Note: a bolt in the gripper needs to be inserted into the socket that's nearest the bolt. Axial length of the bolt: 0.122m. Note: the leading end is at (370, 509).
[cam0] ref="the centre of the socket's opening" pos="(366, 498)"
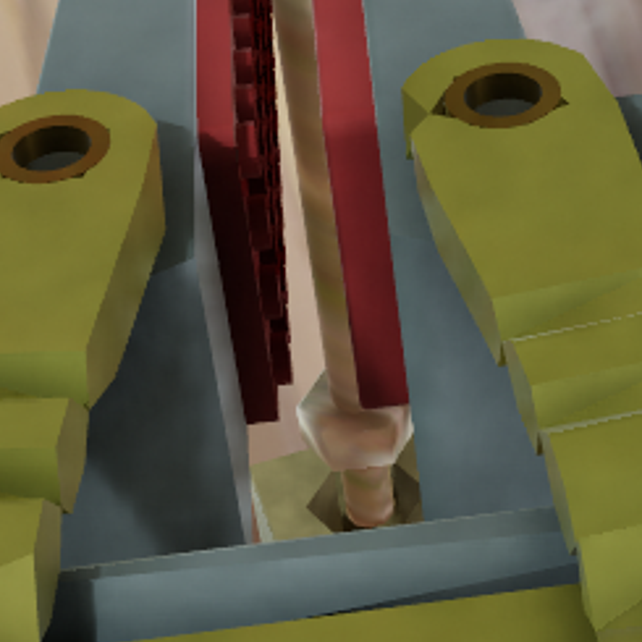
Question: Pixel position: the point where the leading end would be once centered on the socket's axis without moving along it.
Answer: (364, 486)
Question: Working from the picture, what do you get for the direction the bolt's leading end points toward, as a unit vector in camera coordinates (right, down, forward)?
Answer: [0.06, 0.80, 0.60]
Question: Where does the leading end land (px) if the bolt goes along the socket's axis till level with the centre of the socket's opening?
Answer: (372, 521)
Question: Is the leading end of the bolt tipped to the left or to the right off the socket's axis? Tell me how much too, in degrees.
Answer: left, 1°
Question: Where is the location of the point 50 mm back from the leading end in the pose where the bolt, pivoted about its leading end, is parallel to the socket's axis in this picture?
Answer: (297, 55)
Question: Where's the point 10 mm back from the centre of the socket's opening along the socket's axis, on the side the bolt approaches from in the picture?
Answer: (352, 416)
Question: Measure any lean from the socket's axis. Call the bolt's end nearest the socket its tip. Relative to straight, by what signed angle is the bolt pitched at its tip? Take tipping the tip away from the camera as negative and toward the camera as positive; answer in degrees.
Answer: -6°
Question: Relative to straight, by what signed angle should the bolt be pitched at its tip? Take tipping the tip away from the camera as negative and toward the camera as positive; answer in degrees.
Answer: +6°
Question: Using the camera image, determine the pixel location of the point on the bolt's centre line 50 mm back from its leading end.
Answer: (311, 87)
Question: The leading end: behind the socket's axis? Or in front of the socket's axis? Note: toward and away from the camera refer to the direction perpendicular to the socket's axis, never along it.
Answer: in front
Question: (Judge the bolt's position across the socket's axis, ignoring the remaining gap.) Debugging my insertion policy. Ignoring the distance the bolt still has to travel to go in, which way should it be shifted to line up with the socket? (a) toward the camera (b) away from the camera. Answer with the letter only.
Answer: b
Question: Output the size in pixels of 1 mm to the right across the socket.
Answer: 10.5
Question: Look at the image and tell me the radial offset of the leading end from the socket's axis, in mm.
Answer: 3.4 mm
